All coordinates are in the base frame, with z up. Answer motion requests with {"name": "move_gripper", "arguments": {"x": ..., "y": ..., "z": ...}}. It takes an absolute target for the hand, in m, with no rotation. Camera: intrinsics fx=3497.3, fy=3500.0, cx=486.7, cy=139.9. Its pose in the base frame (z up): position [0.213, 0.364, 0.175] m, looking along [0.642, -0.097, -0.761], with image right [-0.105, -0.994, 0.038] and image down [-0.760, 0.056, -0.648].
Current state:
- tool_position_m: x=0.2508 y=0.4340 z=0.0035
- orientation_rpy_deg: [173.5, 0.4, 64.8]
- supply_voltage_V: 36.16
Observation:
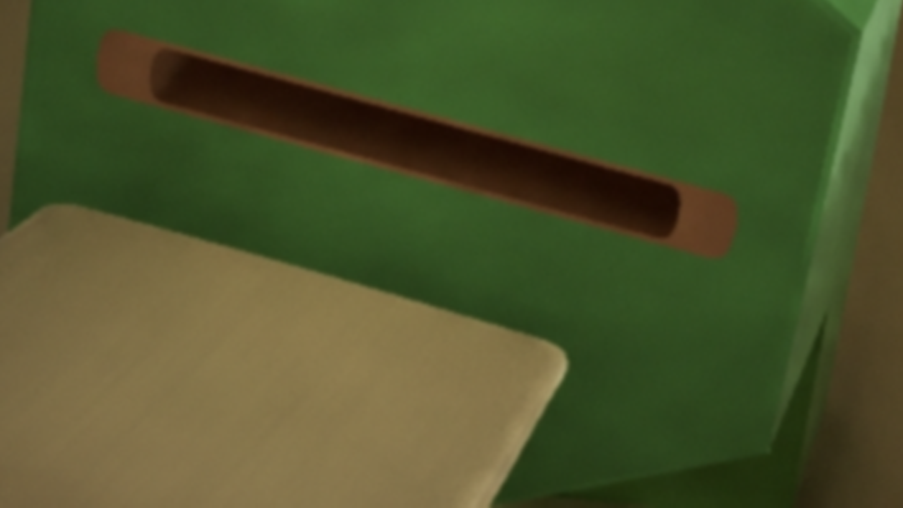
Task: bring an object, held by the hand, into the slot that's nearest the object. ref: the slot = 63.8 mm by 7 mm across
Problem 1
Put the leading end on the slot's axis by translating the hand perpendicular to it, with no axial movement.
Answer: {"name": "move_gripper", "arguments": {"x": 0.2511, "y": 0.4320, "z": 0.0061}}
